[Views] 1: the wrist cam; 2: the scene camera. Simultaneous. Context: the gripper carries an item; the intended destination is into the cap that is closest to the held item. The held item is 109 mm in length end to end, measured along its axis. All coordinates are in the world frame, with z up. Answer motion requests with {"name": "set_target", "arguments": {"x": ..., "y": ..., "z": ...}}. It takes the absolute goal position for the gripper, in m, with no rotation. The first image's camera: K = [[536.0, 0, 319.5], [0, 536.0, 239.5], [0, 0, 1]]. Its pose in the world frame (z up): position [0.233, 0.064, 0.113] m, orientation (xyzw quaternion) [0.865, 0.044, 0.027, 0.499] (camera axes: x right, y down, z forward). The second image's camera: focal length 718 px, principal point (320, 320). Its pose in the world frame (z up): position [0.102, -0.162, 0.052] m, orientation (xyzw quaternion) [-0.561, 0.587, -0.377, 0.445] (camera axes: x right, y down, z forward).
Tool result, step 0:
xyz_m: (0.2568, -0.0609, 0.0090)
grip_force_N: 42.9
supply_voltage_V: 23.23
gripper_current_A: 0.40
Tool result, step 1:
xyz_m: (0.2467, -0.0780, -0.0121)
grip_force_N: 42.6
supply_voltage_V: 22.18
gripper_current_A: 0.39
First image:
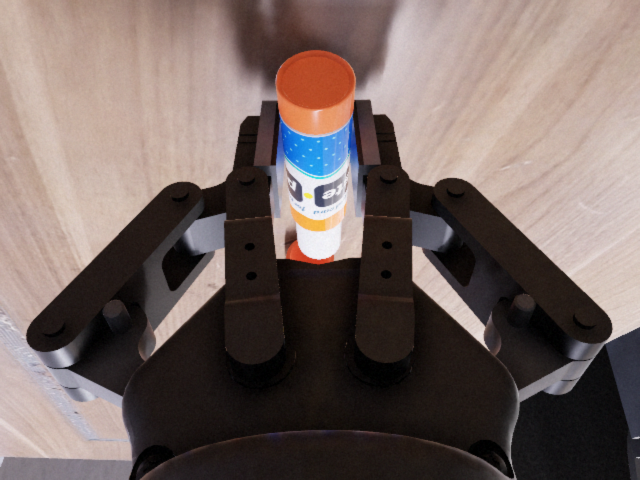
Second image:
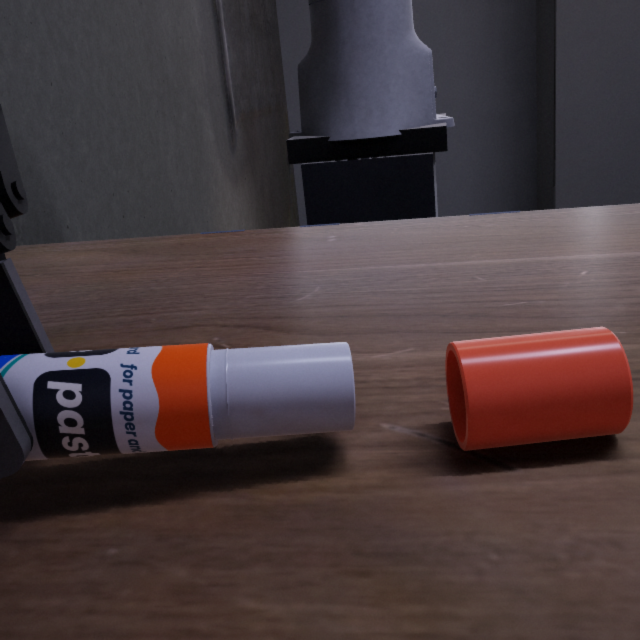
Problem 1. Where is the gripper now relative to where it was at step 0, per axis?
(-0.0101, -0.0171, -0.0211)
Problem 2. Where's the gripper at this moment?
(0.2467, -0.0780, -0.0121)
